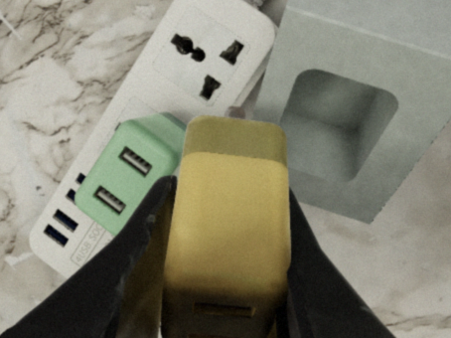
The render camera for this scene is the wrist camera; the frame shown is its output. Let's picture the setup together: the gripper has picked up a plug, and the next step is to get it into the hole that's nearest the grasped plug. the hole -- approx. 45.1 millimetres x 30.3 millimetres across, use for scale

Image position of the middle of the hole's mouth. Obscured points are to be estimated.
(327, 131)
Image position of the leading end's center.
(232, 121)
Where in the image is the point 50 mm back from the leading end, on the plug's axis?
(222, 274)
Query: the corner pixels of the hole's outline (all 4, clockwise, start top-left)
(301, 63), (405, 96), (349, 186), (265, 159)
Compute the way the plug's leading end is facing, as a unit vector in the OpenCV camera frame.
[0.04, -0.72, 0.69]
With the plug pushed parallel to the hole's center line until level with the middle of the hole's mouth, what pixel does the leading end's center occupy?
(236, 110)
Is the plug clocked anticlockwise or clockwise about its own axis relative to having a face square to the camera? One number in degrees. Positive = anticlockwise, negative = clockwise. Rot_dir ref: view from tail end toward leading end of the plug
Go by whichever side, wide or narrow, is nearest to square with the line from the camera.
-4.8
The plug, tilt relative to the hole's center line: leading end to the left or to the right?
Left
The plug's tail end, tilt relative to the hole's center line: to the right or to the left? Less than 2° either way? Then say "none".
Right
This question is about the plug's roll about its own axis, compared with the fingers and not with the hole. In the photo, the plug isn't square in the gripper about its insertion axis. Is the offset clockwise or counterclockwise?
Clockwise
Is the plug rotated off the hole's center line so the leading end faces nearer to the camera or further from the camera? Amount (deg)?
Nearer, 0.1°
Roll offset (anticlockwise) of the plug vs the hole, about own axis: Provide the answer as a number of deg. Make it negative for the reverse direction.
2.8
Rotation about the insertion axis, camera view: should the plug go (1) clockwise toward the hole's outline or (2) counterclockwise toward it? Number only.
1
